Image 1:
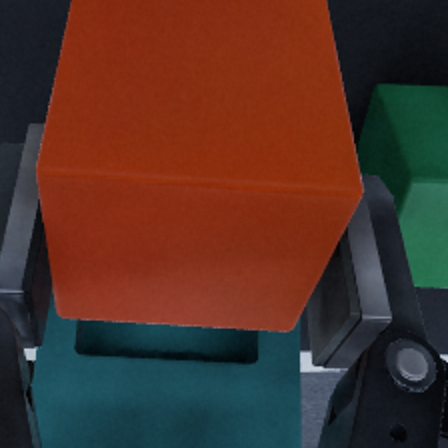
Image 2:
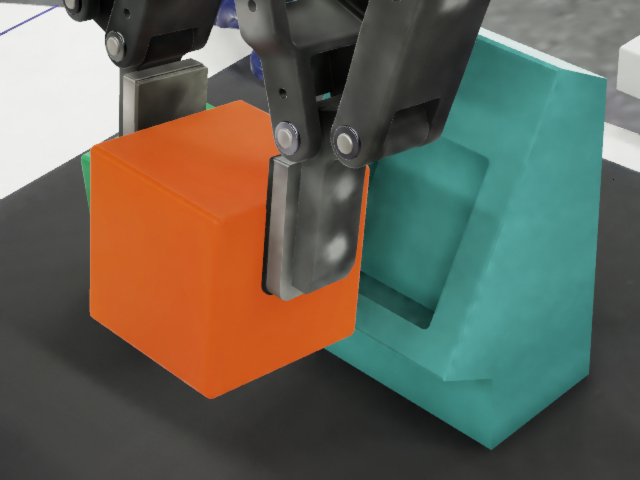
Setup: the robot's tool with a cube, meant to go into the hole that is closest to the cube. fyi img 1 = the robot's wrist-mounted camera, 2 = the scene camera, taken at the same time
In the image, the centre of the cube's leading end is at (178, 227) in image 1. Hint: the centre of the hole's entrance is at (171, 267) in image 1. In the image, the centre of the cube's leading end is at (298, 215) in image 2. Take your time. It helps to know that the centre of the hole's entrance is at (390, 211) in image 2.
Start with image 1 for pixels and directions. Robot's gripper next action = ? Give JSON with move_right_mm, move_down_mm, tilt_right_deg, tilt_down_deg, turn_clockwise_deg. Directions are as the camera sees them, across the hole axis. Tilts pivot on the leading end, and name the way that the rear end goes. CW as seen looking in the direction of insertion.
{"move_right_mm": -0.4, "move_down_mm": 3.1, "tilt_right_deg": -2, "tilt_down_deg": 21, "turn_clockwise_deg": 0}
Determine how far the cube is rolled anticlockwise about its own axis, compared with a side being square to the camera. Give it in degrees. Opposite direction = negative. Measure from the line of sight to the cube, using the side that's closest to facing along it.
6
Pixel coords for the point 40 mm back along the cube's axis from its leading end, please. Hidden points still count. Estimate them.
(196, 107)
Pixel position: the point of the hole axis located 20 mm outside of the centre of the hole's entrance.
(174, 254)
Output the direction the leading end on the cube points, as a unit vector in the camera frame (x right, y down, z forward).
[-0.07, 0.63, 0.77]
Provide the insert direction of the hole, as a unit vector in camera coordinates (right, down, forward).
[-0.03, 0.31, 0.95]
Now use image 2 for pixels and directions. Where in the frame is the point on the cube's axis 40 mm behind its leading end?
(179, 260)
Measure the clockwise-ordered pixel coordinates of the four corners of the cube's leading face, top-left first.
(241, 96), (373, 164), (356, 336), (232, 260)
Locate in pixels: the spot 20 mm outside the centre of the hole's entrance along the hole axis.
(346, 208)
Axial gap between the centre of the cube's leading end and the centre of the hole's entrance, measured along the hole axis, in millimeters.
38 mm
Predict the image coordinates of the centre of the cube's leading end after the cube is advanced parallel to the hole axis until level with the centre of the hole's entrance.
(386, 221)
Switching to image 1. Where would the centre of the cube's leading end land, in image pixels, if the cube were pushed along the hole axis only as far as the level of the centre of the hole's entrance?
(172, 256)
